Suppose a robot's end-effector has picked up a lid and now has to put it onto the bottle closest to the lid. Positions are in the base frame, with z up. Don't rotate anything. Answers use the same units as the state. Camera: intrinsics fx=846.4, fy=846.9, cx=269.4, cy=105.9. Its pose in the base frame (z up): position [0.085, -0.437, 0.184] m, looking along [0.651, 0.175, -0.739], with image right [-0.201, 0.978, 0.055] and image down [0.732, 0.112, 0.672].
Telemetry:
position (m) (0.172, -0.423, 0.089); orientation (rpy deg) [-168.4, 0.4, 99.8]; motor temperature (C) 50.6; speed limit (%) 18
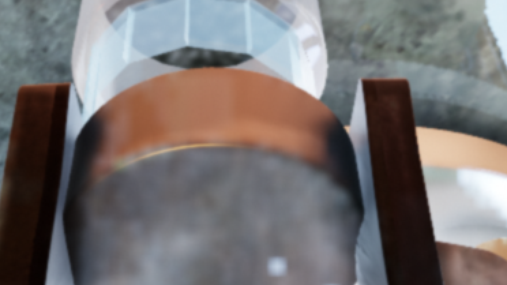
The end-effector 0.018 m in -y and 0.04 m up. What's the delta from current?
(0.000, -0.018, 0.040)

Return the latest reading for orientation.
[-168.4, 0.4, 99.8]

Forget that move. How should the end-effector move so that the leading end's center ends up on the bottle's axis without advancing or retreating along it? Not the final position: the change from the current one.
(-0.002, -0.002, 0.000)
